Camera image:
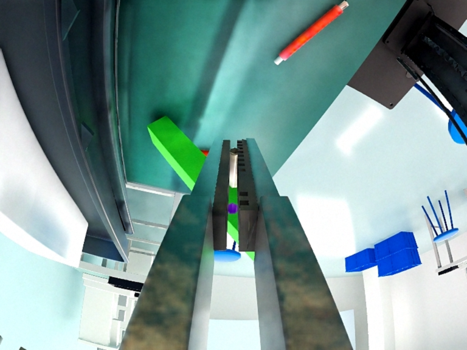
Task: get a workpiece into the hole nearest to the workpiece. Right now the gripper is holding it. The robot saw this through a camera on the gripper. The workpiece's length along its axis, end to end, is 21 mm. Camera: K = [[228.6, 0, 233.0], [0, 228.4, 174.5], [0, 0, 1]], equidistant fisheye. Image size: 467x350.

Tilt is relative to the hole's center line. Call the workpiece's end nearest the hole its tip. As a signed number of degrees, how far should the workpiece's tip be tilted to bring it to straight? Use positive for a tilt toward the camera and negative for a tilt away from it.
-3°
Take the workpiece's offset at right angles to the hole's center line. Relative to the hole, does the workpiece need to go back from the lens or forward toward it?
Forward toward the lens, 4.7 mm.
